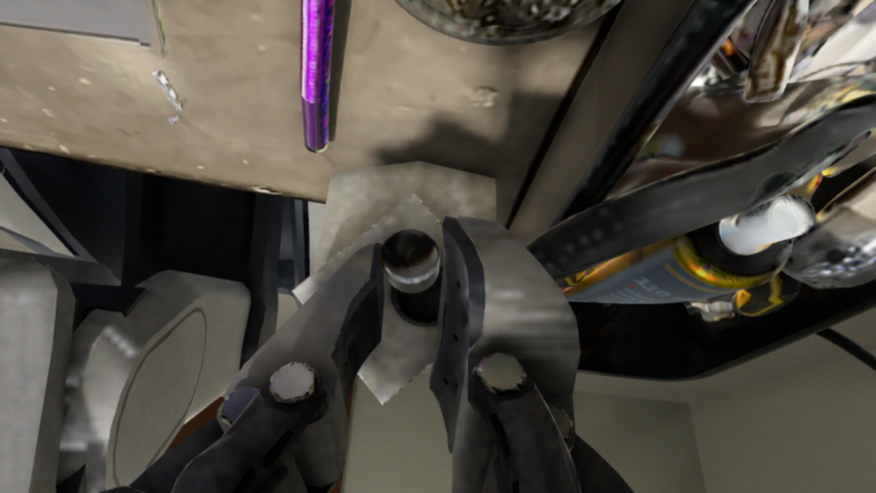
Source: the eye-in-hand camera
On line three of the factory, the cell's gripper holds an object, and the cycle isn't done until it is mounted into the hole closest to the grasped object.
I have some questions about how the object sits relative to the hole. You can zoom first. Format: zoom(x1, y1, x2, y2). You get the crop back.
zoom(350, 200, 520, 370)
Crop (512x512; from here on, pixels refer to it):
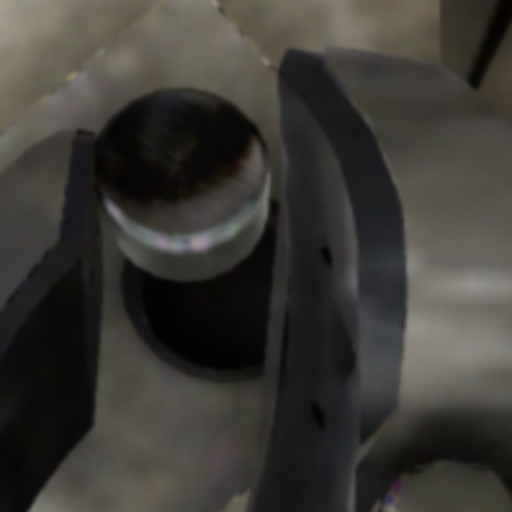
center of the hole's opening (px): [226, 283]
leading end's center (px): [187, 209]
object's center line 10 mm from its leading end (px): [184, 181]
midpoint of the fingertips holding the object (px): [184, 164]
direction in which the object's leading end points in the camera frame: [-0.03, 0.28, 0.96]

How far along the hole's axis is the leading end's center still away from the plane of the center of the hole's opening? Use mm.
Unclear from nearly end-on: about 5 to 21 mm. A side view would help.
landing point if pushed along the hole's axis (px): [194, 238]

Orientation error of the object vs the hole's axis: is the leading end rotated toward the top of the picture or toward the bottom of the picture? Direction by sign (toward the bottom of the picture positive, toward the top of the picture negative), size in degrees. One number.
3

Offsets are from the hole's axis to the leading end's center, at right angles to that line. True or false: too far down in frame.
False

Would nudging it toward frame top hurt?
Yes
